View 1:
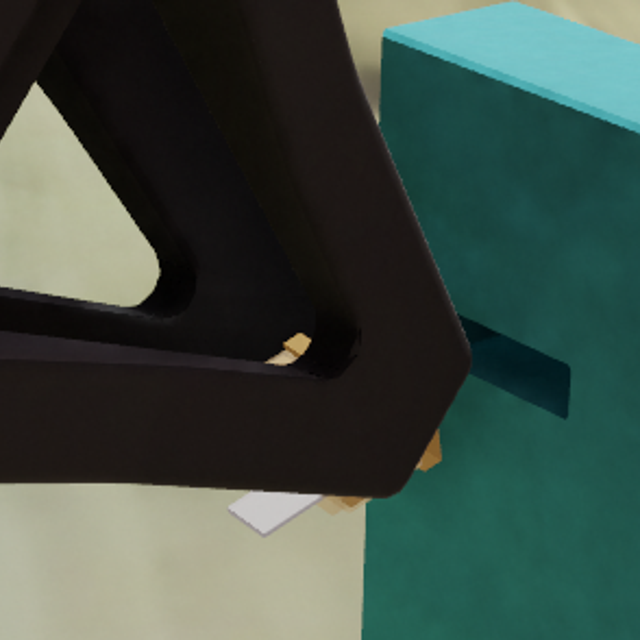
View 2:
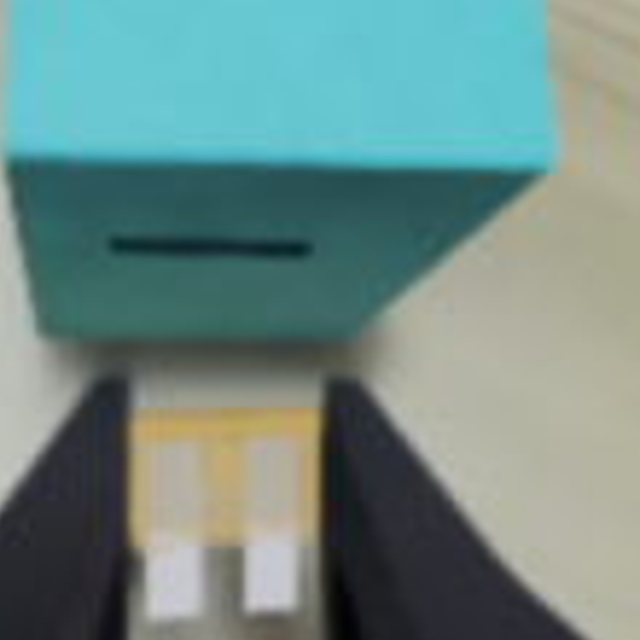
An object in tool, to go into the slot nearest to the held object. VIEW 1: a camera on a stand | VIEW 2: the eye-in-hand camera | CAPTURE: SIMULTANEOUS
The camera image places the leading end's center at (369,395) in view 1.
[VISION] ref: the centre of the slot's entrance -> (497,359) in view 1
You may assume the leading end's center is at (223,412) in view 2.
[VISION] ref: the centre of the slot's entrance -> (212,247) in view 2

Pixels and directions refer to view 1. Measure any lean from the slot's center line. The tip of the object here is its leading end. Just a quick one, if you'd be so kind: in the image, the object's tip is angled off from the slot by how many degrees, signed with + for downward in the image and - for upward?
-15.6°

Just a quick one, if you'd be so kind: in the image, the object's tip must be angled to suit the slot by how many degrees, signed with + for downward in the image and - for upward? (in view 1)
+15.6°

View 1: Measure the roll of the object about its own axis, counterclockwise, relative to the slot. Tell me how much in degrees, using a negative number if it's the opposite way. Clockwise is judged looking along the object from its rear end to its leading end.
-9.3

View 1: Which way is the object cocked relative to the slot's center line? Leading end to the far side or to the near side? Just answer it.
Near side

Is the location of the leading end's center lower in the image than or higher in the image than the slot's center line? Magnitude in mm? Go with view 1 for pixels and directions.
0.0 mm

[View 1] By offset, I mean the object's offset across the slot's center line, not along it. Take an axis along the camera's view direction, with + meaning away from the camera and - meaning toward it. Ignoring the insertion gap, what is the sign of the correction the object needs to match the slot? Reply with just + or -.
+
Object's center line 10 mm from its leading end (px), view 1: (282,452)
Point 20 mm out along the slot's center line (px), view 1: (320,409)
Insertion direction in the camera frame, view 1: [0.84, -0.23, 0.49]
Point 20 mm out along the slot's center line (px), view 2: (214,466)
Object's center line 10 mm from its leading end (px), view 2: (222,523)
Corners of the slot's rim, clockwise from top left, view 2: (110,239), (318,243), (309,256), (109,252)
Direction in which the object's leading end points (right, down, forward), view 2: [0.01, -1.00, 0.00]
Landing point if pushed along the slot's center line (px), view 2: (221,246)
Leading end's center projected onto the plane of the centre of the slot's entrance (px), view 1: (504,357)

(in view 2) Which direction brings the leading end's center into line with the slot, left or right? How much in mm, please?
0.9 mm left

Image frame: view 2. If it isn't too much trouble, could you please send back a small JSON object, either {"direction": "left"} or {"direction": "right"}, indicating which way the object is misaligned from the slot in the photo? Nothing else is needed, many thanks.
{"direction": "right"}
